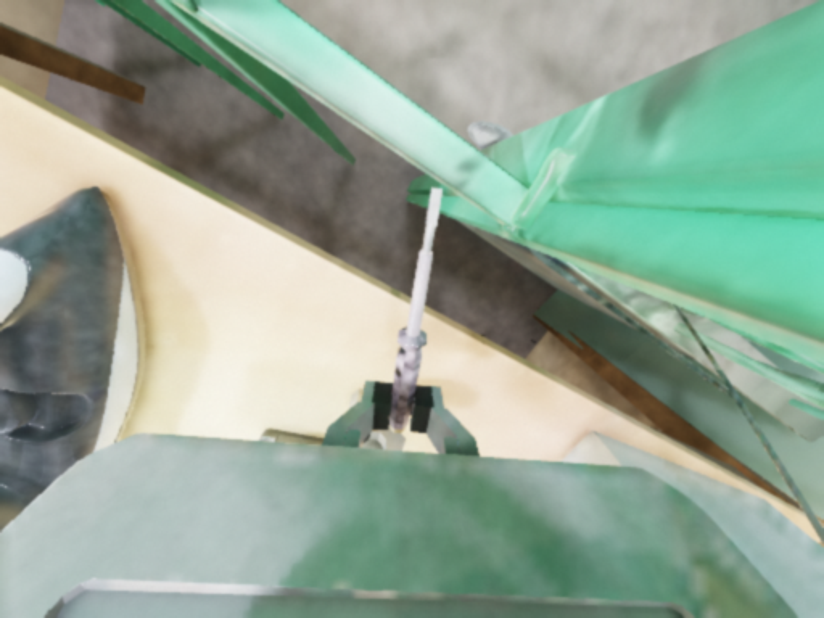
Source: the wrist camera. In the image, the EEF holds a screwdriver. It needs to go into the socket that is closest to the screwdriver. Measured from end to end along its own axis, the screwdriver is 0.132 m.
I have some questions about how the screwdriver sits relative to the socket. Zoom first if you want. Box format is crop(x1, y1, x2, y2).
crop(310, 340, 480, 510)
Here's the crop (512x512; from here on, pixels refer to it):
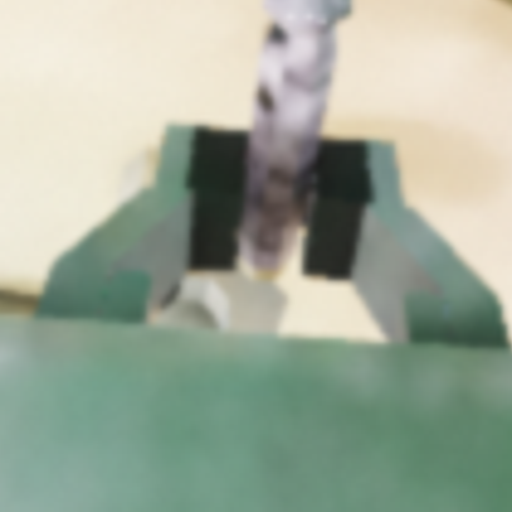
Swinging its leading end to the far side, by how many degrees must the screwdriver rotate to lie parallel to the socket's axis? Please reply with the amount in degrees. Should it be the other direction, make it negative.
3
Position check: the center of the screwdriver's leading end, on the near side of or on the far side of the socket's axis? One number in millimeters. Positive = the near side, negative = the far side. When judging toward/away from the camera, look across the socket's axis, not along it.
-3
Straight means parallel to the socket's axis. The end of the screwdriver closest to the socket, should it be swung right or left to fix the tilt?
It should be swung left.
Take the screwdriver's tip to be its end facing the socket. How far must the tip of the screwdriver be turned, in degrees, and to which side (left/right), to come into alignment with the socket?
7 degrees, left
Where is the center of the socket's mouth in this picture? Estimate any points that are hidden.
(193, 312)
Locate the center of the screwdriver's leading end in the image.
(263, 258)
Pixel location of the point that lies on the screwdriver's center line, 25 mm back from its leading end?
(275, 185)
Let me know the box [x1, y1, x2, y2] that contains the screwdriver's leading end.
[237, 234, 289, 284]
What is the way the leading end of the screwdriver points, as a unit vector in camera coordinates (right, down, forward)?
[-0.12, 0.78, 0.61]
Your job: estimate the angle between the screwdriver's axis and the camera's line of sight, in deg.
29°
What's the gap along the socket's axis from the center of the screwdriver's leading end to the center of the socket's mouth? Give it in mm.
Hard to tell at this size: probably 17 to 38 mm. A closer look would help.
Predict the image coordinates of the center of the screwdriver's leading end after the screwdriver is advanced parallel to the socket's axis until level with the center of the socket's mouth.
(237, 316)
